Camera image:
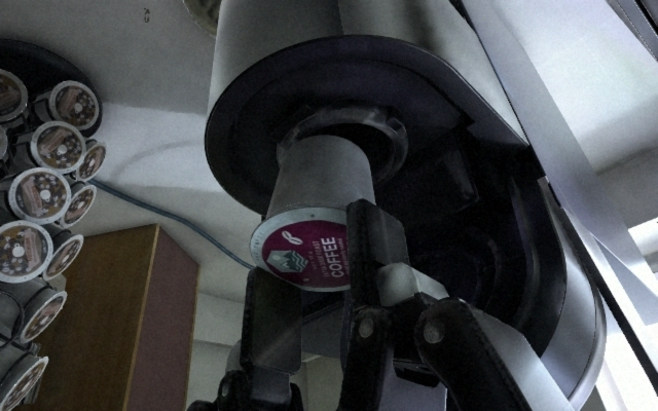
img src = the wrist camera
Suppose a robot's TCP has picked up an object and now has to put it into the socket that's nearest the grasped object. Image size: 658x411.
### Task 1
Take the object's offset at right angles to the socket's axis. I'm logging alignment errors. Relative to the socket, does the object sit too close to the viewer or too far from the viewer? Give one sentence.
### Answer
It sits too close to the viewer.
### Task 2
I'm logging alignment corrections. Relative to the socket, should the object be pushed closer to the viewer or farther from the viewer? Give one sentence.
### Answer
It should be pushed farther from the viewer.
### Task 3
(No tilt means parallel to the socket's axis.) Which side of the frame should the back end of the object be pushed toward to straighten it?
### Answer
Right
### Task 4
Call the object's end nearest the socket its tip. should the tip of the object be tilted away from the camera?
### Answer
no
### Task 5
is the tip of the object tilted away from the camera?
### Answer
yes
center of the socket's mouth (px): [343, 162]
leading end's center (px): [325, 168]
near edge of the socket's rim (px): [340, 123]
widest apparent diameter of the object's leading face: 88 px
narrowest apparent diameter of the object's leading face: 65 px
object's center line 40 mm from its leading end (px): [321, 244]
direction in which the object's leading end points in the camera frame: [0.04, -0.74, 0.68]
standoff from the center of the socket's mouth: 5.3 mm
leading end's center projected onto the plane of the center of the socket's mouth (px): [324, 159]
